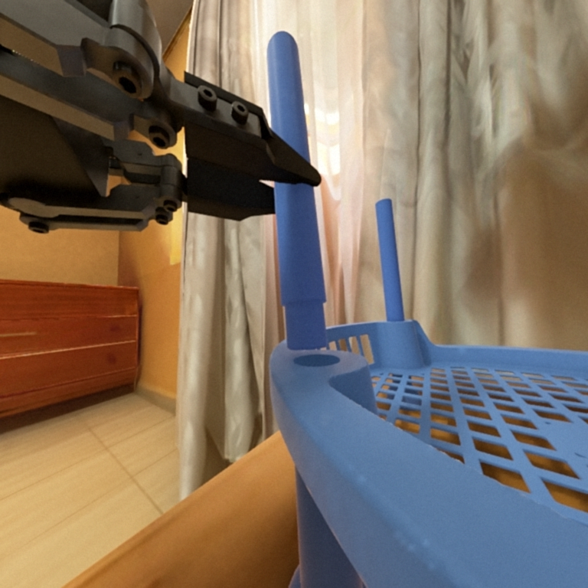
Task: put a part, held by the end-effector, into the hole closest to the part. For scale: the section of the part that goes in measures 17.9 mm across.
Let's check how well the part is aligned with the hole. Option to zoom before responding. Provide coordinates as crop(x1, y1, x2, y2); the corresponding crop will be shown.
crop(220, 190, 430, 400)
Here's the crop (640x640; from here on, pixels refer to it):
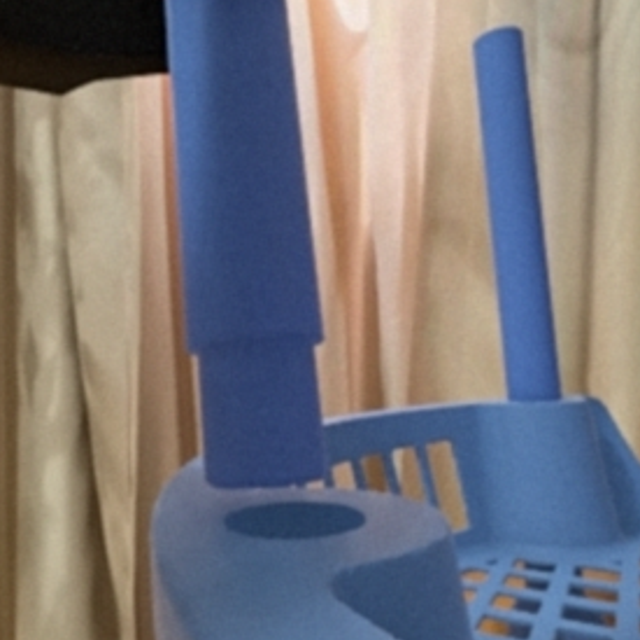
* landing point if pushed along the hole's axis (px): (268, 507)
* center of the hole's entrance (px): (293, 518)
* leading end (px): (266, 483)

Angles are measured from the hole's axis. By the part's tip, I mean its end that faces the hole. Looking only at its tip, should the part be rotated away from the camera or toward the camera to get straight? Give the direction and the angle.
Away from the camera, 7.0°

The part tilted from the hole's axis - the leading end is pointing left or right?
right

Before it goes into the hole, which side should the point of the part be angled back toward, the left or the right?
It should be angled back toward the left.
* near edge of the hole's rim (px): (297, 539)
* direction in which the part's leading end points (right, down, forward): [0.07, 0.97, -0.22]
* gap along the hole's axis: 3.4 mm
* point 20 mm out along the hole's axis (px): (284, 367)

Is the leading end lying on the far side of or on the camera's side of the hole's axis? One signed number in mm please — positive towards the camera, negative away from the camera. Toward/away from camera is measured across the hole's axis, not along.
-6.4

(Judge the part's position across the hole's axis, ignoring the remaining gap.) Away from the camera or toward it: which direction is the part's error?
Away from the camera.
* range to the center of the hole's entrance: 8.1 cm
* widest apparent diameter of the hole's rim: 141 px
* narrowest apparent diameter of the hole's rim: 37 px
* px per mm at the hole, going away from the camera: 2.0
